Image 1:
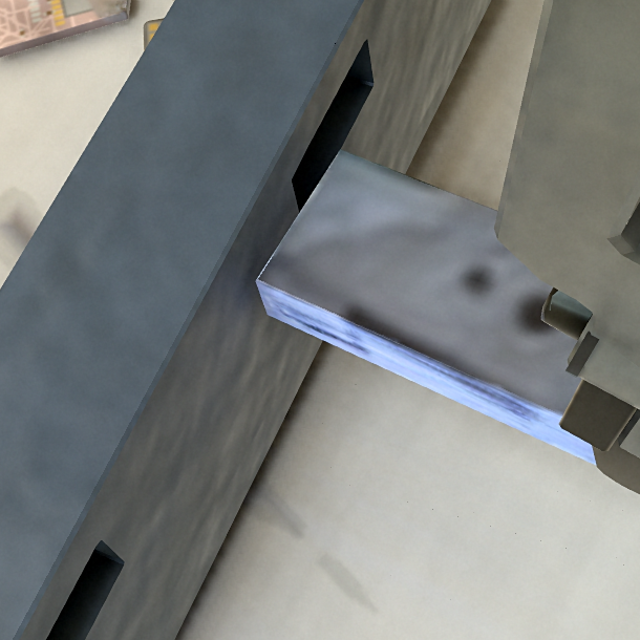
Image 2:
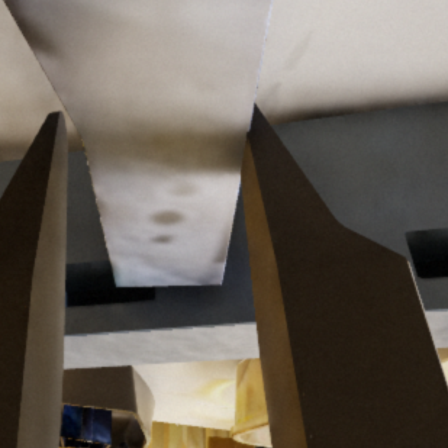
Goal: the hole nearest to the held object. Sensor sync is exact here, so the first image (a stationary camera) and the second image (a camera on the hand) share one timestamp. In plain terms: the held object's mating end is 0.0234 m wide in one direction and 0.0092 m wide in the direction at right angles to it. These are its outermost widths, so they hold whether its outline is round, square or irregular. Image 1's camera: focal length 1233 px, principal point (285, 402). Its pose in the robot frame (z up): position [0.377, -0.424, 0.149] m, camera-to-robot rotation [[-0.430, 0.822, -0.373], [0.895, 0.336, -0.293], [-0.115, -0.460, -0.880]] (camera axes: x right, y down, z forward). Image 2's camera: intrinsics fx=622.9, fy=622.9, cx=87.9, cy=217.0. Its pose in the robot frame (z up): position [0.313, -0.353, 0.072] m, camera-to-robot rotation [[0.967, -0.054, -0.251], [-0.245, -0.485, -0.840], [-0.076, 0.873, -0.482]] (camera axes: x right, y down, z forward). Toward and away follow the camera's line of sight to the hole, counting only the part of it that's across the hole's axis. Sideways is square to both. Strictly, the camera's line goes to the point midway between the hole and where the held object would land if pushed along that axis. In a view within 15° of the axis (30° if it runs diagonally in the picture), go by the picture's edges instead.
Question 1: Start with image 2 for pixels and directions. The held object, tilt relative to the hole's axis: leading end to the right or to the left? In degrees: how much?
Left, 4°
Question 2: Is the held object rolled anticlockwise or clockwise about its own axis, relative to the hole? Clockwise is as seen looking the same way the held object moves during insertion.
Clockwise
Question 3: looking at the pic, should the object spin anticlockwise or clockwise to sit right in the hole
anticlockwise
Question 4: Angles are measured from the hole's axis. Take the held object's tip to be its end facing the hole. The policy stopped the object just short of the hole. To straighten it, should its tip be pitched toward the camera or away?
Its tip should be pitched toward the camera.
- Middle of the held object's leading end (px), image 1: (302, 230)
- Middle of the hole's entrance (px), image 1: (334, 129)
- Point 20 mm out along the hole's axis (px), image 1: (471, 170)
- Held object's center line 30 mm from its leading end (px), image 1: (506, 310)
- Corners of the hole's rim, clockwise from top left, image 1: (367, 34), (373, 85), (301, 223), (291, 178)
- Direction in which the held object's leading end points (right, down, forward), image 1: [-0.84, -0.39, 0.38]
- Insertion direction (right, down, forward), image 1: [-0.90, -0.34, 0.29]
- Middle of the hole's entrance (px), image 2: (99, 282)
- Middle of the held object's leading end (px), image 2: (167, 267)
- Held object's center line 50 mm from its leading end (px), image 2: (153, 145)
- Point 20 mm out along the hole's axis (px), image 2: (76, 242)
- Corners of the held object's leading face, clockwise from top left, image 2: (115, 250), (219, 247), (221, 286), (114, 288)
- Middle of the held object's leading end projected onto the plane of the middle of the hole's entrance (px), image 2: (168, 271)
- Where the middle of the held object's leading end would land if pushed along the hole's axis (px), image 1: (287, 225)
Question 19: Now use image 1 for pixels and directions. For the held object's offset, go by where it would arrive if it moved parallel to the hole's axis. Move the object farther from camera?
Yes
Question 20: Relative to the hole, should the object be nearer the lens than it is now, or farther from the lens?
Farther
